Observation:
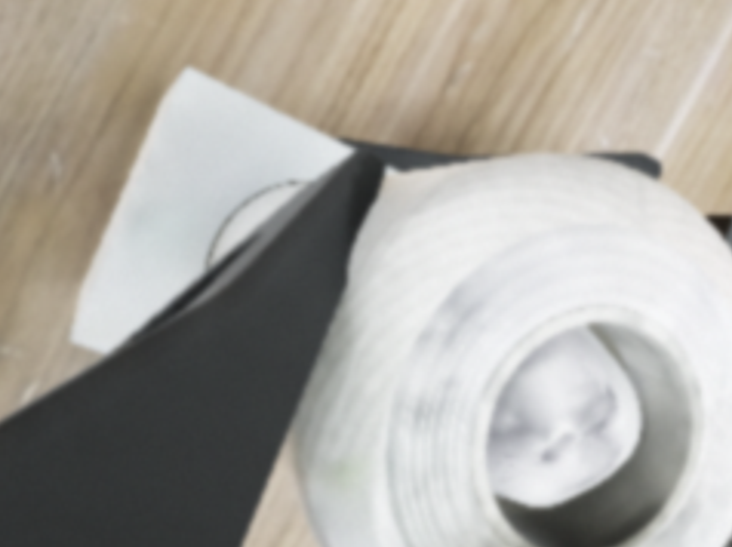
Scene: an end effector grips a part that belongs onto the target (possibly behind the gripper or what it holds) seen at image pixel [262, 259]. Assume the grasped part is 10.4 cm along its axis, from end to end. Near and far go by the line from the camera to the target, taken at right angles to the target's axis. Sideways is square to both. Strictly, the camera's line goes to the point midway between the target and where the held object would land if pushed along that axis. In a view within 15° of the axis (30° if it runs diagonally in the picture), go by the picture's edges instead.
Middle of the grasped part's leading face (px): x=306, y=282
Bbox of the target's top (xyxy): [66, 63, 432, 429]
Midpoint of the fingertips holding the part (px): x=488, y=302
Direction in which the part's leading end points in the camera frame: [-0.26, -0.10, 0.96]
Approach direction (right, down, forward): [-0.31, -0.13, 0.94]
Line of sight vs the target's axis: 15 degrees
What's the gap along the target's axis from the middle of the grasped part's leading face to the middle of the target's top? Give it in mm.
Unclear when looking along the axis: about 0 to 12 mm. A look from the side would help.
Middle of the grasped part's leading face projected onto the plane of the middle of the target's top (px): x=302, y=281
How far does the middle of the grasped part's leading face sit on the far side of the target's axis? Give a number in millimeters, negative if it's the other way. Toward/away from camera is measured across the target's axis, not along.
11.2
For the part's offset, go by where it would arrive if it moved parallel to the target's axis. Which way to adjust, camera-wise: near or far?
Near.
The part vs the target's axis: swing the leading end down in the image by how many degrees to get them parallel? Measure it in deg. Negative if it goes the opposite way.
0
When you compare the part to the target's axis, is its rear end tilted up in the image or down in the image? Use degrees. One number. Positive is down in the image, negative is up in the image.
0
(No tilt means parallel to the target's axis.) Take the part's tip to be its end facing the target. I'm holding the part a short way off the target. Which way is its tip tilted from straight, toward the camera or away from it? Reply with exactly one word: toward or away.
away
